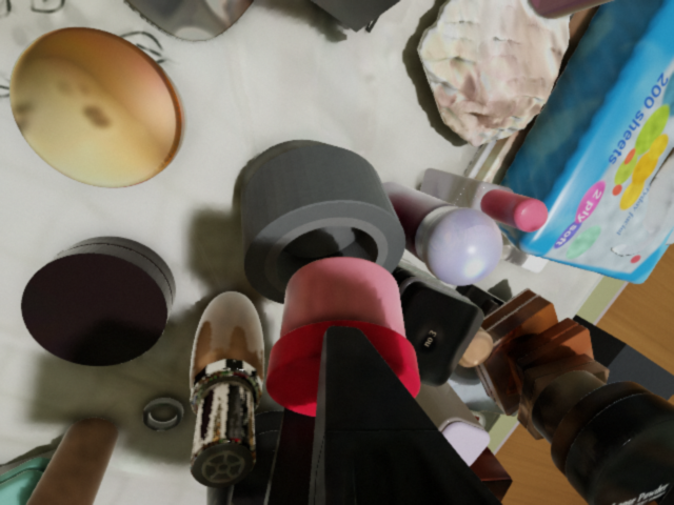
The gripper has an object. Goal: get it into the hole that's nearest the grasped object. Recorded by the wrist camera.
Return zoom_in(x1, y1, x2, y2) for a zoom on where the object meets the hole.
zoom_in(200, 70, 470, 340)
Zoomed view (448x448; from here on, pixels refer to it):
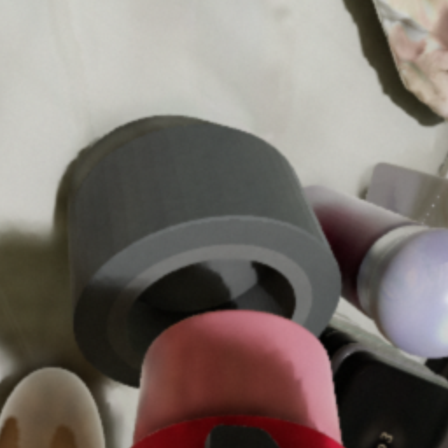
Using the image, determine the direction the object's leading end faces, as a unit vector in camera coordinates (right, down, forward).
[0.01, -0.72, 0.70]
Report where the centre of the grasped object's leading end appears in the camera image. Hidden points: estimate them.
(236, 371)
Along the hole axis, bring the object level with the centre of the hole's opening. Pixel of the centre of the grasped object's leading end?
(216, 295)
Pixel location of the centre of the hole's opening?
(212, 320)
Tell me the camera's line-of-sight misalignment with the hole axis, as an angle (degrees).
52.4
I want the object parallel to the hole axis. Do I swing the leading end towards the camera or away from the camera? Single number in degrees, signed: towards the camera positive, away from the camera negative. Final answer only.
6.3
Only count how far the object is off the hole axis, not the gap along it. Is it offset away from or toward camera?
Toward
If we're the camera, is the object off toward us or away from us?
toward us
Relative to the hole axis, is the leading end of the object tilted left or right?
right
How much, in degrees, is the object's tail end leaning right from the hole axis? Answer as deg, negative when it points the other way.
-11.5
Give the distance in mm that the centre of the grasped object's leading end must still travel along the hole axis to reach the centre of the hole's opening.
27.1 mm
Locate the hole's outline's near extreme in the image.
(196, 262)
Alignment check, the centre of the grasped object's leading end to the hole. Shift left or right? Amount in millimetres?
3.0 mm left
